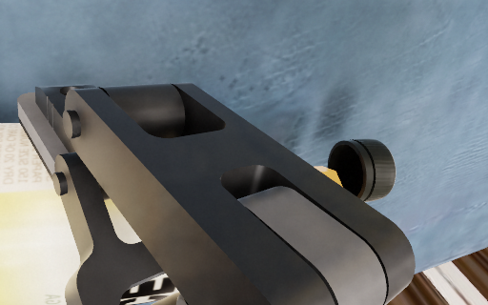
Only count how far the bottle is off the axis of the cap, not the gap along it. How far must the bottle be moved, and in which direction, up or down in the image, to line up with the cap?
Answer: 7.9 mm up
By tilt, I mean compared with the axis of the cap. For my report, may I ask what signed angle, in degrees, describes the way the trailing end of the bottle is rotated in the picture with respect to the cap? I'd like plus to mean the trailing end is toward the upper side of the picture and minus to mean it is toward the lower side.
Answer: +2°
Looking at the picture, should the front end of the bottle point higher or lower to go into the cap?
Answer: higher
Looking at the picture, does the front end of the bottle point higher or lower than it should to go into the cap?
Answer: lower
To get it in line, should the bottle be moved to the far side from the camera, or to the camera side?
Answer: To the camera side, 6.3 mm.
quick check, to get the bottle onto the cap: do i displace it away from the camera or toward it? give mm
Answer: toward the camera, 6.3 mm
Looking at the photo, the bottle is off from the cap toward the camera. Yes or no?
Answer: No
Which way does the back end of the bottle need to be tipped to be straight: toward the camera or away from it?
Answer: The back end needs to be tipped away from the camera.
